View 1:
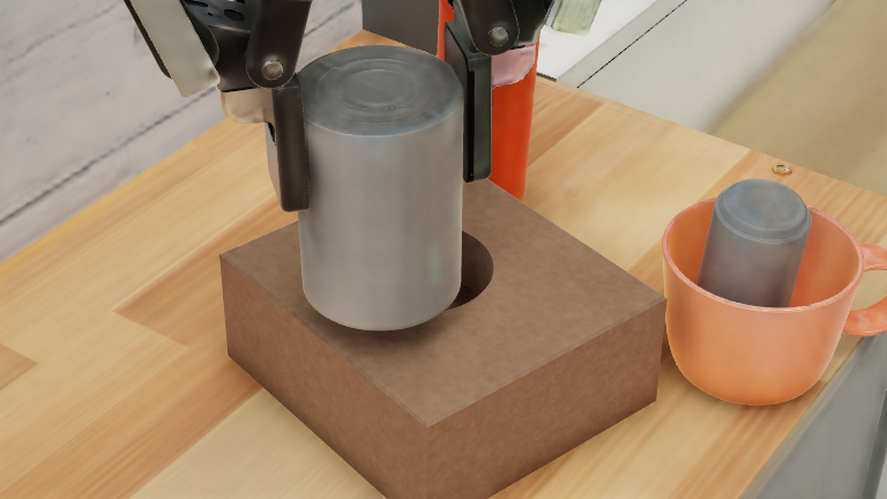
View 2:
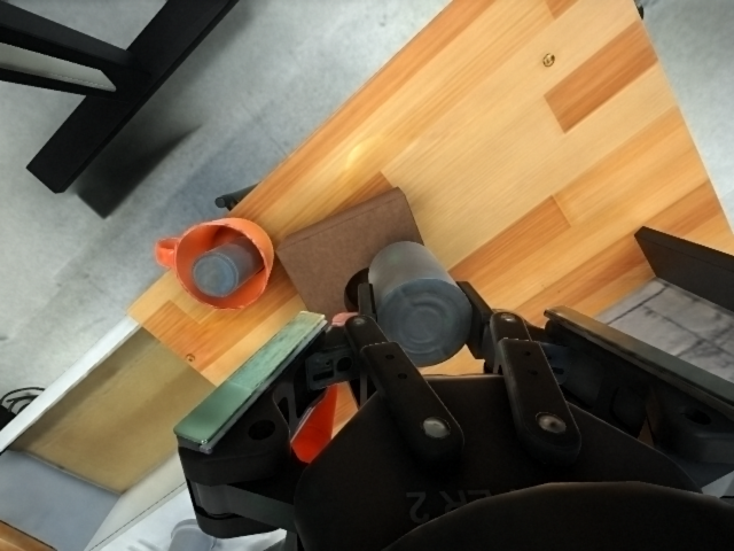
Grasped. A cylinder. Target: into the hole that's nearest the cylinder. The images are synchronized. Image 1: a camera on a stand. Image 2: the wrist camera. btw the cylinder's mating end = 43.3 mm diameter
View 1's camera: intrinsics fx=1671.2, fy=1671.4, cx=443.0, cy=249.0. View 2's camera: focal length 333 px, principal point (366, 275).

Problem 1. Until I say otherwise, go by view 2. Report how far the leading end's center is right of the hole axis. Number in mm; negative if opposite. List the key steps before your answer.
Leading end at (403, 275), hole at (377, 297)
Gap along the axis ≈ 12.3 mm
Pushed straight in, it lands at (401, 268)
Its miss has a component of 29.4 px right
Scale that way ≈ 1.54 px/mm
Offset = 29.4 / 1.54 = 19.1 mm
Answer: 19.1
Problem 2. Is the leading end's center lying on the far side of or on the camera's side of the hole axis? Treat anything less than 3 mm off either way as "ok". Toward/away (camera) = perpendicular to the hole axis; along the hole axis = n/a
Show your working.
View 2: leading end at (403, 275), hole at (377, 297)
View 1: leading end at (381, 281), hole at (416, 266)
Let g be the gap along the axis, d the offset away from view 2's camera, and s the offset to the right in view 2
s ≈ 19.1 mm
In view 2 it looks -11.3 mm out along the axis: 0.43 g + 0.9 d - 0.09 s = -11.3
In view 1 it looks -4.1 mm out along the axis: 0.8 g + 0.53 d - 0.27 s = -4.1
Solving: g = 12.3 mm, d = -16.5 mm
Answer: Camera's side
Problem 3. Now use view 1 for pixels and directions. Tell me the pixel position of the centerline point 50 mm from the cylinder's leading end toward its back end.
(377, 126)
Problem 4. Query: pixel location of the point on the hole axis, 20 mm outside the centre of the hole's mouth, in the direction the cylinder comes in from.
(416, 209)
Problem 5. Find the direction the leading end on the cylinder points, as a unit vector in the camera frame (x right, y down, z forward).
[0.00, 0.80, 0.60]
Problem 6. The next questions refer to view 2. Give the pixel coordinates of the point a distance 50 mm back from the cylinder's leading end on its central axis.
(418, 313)
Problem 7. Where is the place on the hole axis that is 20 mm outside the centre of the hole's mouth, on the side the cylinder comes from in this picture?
(379, 311)
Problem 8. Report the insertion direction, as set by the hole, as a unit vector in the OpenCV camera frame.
[-0.02, -0.37, 0.93]
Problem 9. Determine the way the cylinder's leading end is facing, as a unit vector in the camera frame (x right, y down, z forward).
[-0.04, -0.35, 0.94]
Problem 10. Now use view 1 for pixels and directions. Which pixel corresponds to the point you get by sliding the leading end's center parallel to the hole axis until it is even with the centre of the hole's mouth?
(382, 316)
